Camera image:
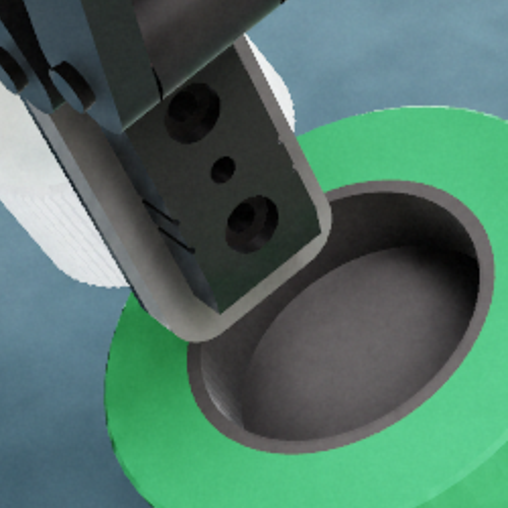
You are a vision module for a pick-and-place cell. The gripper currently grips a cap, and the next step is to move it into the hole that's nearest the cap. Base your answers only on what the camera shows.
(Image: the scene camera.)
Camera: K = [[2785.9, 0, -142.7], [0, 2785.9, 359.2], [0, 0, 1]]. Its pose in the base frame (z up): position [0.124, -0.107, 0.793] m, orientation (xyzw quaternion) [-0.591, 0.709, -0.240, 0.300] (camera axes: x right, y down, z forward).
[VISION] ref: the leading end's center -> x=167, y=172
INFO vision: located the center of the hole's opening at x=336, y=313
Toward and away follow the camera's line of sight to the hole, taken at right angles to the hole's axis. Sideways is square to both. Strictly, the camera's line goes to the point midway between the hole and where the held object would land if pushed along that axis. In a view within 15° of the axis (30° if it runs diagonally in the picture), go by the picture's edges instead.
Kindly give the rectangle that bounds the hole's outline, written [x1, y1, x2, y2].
[201, 191, 479, 440]

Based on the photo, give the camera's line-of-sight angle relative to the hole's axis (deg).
45 degrees

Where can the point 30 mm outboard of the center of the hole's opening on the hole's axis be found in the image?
x=219, y=155

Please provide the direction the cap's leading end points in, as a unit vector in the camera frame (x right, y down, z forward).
[0.57, 0.57, 0.60]

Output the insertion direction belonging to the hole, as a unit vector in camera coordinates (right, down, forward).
[0.53, 0.56, 0.64]

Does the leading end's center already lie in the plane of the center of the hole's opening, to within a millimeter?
No

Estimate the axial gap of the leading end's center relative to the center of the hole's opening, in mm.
22 mm

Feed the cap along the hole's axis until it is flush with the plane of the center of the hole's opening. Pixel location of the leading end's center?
x=252, y=282

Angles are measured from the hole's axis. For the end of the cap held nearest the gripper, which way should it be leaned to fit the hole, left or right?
right

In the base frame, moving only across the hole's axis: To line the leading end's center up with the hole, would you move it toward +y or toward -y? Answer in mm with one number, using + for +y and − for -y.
-8

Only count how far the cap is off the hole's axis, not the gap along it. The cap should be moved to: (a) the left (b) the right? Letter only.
b

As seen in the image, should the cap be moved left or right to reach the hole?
Right

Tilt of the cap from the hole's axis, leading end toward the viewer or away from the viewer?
Toward

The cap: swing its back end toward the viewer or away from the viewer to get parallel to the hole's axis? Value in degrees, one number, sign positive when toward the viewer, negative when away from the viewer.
3

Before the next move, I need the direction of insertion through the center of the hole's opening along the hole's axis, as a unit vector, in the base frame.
[0.00, -0.41, -0.91]

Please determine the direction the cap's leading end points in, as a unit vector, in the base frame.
[-0.04, -0.44, -0.90]

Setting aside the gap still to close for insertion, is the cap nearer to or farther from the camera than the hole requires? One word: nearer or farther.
farther

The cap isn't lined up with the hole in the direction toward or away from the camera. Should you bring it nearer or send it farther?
Nearer
